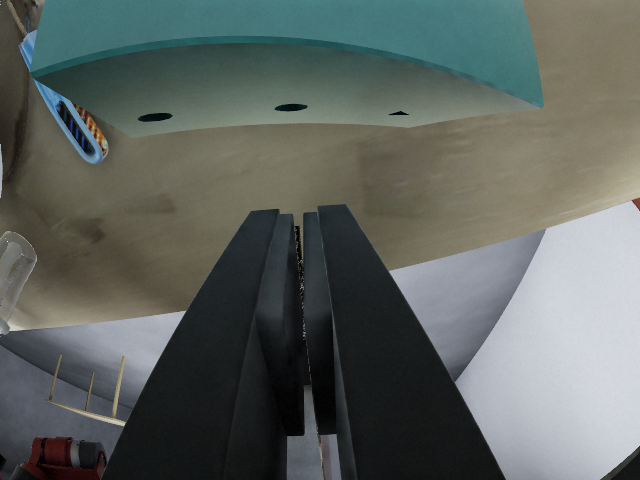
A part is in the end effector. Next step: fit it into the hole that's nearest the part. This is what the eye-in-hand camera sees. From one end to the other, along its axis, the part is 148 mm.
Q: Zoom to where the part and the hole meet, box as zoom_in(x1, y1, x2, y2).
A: zoom_in(150, 50, 420, 320)
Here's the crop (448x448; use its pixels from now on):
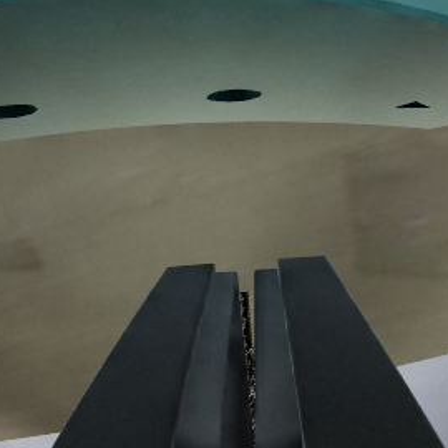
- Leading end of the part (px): (244, 291)
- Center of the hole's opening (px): (234, 95)
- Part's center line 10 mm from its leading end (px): (250, 358)
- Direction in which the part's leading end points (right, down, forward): [-0.06, -0.94, -0.32]
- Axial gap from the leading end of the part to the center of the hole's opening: 26 mm
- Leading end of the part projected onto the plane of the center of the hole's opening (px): (231, 96)
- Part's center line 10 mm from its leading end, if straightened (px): (250, 361)

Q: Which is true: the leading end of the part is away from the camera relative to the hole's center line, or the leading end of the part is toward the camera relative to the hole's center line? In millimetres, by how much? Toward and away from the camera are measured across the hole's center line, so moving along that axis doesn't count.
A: 0 mm

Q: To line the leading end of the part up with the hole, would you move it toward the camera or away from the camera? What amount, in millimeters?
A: 0 mm

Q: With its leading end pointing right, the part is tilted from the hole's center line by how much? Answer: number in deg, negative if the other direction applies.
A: 0

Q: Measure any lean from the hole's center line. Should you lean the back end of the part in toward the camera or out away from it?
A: toward

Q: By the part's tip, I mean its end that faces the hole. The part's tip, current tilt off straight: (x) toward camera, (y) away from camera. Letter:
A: x
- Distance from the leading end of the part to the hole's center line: 0 mm
